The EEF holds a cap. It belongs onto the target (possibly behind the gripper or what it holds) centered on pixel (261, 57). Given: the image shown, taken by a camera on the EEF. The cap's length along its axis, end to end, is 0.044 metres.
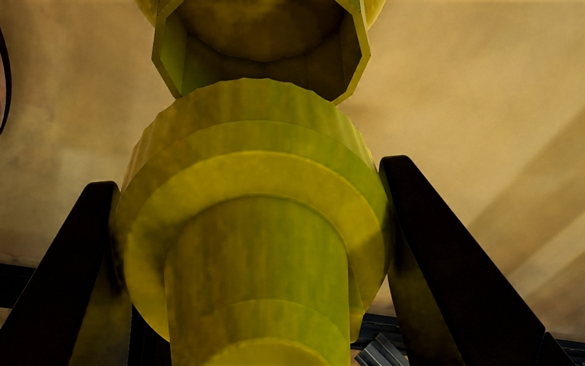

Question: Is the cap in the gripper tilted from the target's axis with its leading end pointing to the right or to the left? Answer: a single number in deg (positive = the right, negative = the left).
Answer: -2
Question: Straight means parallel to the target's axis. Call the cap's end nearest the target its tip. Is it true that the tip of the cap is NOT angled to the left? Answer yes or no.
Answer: no
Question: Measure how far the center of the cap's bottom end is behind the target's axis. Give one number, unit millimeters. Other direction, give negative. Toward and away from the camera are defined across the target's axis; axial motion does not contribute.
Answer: +15
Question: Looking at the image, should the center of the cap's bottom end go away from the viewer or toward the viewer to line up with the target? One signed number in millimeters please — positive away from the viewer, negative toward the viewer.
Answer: -15
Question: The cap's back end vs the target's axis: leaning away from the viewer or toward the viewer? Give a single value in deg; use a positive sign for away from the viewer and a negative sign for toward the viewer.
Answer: -24
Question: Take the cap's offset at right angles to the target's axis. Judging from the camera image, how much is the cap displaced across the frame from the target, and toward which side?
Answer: 1 mm toward the left
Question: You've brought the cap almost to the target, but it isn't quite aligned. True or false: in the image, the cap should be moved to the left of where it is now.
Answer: False
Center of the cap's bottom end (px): (252,196)
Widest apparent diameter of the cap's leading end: 251 px
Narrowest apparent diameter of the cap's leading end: 218 px
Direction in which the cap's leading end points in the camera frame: [-0.08, -0.47, 0.88]
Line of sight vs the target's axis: 42°
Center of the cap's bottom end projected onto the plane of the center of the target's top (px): (253,122)
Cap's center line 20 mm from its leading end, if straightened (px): (250,305)
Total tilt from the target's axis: 25°
